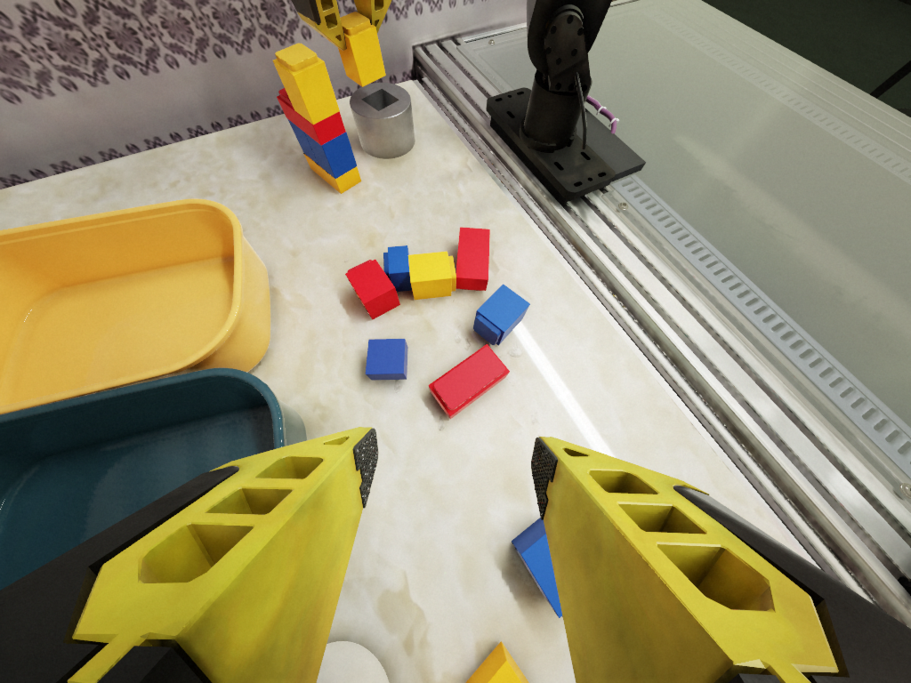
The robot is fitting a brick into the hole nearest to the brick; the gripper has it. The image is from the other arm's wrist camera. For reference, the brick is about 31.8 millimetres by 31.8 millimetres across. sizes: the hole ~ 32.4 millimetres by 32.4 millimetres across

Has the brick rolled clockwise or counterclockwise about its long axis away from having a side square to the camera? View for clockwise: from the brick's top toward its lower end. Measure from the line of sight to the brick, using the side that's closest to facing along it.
counterclockwise
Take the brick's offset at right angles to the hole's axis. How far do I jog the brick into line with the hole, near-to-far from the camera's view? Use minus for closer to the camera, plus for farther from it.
+4 mm
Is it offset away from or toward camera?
Toward
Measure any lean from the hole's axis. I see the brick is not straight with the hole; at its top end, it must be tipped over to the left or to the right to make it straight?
It must be tipped to the right.
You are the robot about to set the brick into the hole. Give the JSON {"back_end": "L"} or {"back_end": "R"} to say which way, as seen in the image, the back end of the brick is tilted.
{"back_end": "L"}
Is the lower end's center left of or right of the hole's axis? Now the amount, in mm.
left, 10 mm
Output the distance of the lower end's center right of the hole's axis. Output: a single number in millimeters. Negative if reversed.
-10
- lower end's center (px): (366, 75)
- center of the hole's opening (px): (380, 99)
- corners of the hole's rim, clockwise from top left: (361, 99), (381, 88), (399, 99), (378, 111)
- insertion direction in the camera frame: [-0.02, 0.38, 0.92]
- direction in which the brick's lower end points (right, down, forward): [0.04, 0.39, 0.92]
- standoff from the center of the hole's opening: 25 mm
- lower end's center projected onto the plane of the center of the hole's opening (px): (371, 102)
